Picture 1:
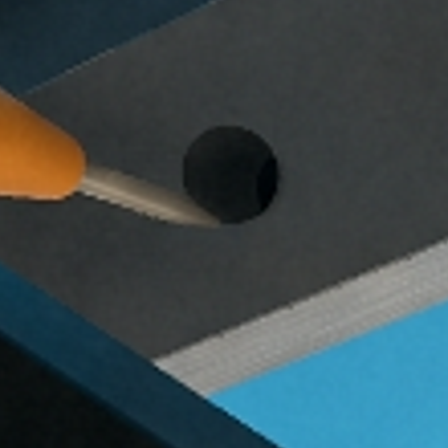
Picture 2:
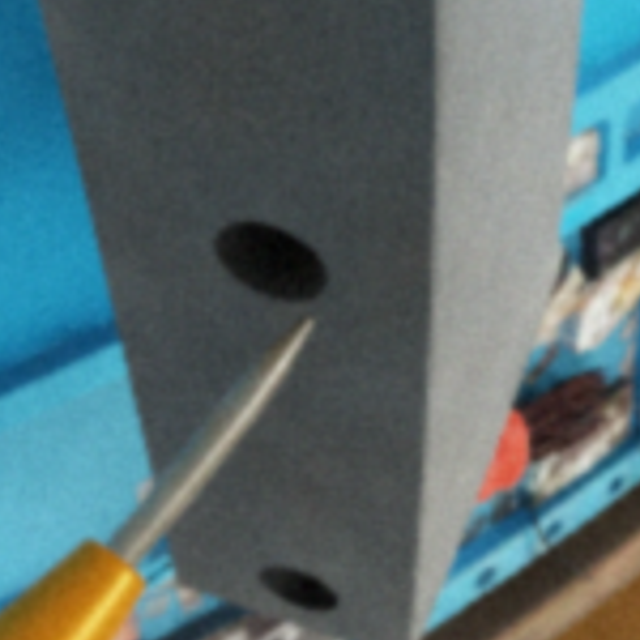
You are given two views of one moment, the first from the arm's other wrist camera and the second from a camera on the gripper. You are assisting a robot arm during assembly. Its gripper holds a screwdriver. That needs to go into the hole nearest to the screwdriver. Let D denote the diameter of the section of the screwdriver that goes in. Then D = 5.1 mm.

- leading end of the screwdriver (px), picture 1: (215, 222)
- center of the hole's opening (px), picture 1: (229, 174)
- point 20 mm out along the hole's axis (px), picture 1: (141, 154)
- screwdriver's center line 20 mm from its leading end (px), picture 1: (42, 161)
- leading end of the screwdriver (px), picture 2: (308, 318)
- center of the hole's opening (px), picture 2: (270, 262)
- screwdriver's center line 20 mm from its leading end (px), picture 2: (96, 585)
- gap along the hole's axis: 1.8 mm
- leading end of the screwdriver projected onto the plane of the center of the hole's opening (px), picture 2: (319, 295)
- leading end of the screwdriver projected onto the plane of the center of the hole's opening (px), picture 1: (223, 223)
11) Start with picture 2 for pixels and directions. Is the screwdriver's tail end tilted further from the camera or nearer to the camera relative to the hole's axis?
further
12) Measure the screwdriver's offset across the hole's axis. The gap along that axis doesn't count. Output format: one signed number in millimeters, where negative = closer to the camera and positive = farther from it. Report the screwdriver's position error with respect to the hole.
1.0
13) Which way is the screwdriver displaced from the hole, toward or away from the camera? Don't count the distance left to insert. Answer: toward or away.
away
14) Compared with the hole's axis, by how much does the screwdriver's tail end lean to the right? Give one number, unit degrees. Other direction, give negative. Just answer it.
-11
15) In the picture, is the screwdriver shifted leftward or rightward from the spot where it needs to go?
It's shifted rightward.
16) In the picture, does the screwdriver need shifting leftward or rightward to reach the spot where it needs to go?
It needs shifting leftward.
